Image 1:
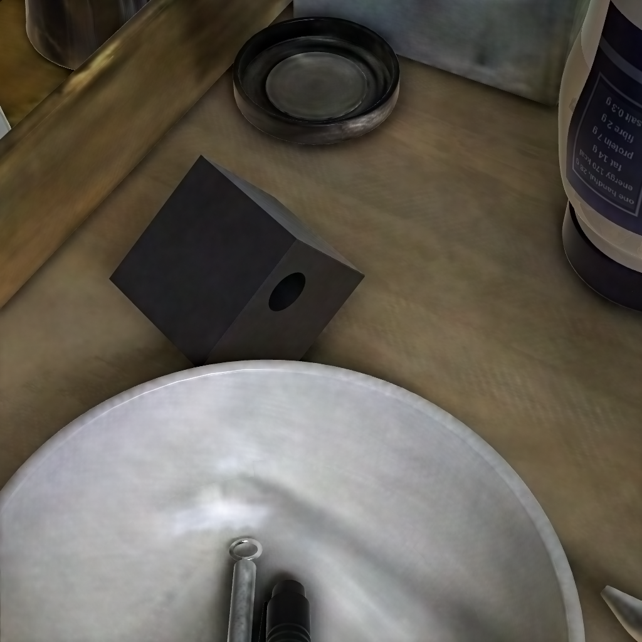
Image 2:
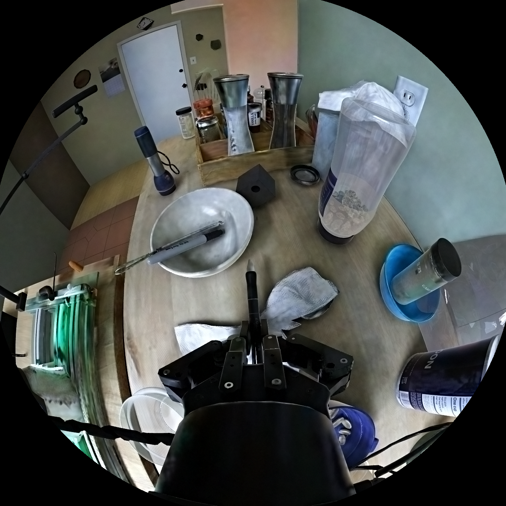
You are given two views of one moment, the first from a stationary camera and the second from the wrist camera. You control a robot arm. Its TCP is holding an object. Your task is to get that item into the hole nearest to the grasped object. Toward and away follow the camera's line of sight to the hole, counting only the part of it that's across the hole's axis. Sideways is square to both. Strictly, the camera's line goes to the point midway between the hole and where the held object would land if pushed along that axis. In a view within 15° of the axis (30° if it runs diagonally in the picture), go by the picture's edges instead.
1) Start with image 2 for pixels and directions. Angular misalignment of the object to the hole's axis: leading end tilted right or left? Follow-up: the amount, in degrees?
8° left
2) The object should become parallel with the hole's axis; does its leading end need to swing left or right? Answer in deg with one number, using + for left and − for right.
-8
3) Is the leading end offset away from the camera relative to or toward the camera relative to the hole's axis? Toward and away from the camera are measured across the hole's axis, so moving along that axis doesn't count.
away
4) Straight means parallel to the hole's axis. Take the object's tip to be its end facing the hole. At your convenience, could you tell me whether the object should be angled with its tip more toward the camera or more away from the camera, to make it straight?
Away
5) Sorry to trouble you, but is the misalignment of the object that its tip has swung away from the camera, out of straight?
No
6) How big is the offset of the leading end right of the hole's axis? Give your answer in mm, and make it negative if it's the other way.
-0.2
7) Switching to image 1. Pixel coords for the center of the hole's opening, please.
(287, 292)
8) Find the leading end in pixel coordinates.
(603, 589)
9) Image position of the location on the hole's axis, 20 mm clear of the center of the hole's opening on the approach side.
(333, 334)
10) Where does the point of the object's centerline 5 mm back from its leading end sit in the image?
(620, 603)
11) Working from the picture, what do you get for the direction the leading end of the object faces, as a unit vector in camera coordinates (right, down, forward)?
[-0.74, -0.61, 0.29]
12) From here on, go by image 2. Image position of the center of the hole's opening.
(255, 189)
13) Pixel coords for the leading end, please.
(249, 259)
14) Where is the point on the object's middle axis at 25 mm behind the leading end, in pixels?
(251, 281)
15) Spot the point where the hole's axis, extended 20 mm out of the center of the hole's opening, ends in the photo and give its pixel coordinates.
(254, 197)
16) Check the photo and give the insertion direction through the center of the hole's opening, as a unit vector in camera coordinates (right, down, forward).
[0.06, -0.87, 0.50]
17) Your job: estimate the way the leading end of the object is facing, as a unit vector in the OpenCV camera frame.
[-0.08, -0.93, 0.37]
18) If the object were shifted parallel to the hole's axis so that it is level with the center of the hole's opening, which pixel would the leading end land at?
(255, 190)
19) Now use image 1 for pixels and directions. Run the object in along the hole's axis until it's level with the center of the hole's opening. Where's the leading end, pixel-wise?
(286, 298)
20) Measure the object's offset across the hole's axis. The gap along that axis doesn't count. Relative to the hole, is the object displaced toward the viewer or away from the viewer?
Away from the viewer
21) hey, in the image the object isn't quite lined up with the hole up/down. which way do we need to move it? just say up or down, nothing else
up
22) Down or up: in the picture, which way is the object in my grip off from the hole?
down
